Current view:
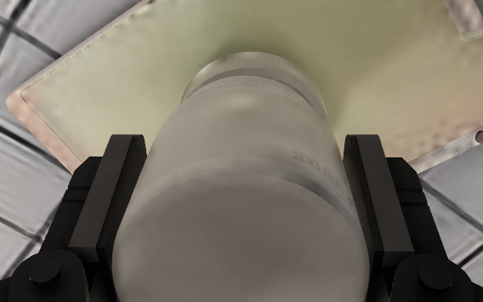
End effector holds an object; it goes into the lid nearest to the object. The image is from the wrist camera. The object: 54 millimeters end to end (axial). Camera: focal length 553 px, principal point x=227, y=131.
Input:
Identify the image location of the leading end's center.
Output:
x=245, y=149

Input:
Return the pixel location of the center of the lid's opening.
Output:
x=251, y=139

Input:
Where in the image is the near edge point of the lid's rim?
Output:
x=252, y=74

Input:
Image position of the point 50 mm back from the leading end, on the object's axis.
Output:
x=239, y=270

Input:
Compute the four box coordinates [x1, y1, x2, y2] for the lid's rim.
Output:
[181, 74, 322, 195]

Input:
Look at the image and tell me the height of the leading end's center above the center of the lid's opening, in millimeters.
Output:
17.2 mm

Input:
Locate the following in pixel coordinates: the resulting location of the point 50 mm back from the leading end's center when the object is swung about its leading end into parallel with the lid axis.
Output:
x=242, y=287

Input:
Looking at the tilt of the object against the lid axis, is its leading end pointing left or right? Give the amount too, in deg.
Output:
right, 0.6 degrees

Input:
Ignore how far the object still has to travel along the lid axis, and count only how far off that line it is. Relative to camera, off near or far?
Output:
Near

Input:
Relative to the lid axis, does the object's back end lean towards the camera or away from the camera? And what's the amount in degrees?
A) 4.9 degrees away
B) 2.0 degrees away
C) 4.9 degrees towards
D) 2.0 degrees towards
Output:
C
